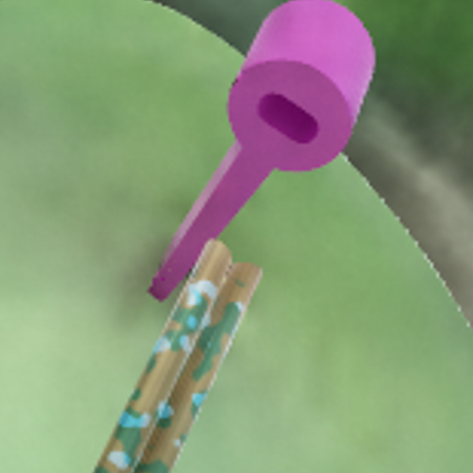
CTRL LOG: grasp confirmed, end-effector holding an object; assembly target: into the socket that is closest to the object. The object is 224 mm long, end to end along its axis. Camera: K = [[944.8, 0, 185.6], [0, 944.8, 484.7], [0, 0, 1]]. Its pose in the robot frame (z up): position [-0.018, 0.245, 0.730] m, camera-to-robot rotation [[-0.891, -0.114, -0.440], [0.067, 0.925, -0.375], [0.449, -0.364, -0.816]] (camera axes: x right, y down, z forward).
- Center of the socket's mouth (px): (288, 118)
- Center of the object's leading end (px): (235, 256)
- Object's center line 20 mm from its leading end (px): (200, 329)
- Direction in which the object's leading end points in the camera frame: [0.38, -0.84, 0.38]
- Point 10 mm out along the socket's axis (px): (276, 146)
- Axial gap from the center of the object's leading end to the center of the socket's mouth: 31.5 mm
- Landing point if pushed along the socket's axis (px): (273, 166)
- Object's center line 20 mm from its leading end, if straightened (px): (207, 322)
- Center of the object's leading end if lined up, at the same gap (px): (249, 210)
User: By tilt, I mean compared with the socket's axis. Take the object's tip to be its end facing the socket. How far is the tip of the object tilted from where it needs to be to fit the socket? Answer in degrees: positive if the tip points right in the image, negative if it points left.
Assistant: +2.4°
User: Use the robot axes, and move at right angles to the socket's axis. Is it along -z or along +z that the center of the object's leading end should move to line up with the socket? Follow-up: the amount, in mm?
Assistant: 12.6 mm +z
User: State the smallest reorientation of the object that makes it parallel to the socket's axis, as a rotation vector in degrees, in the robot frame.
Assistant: [9, -4, 0]
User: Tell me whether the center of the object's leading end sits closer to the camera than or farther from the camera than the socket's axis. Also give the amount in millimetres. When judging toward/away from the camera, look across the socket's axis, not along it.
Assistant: 13.2 mm farther
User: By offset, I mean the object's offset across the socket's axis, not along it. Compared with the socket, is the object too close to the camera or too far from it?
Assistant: Too far
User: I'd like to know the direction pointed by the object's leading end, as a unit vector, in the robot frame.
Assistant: [-0.41, -0.90, 0.16]
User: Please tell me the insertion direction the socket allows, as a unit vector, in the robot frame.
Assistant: [-0.41, -0.91, 0.00]
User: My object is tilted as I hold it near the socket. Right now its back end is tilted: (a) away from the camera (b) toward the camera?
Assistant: a
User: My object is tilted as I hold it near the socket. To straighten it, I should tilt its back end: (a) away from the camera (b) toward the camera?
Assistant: b
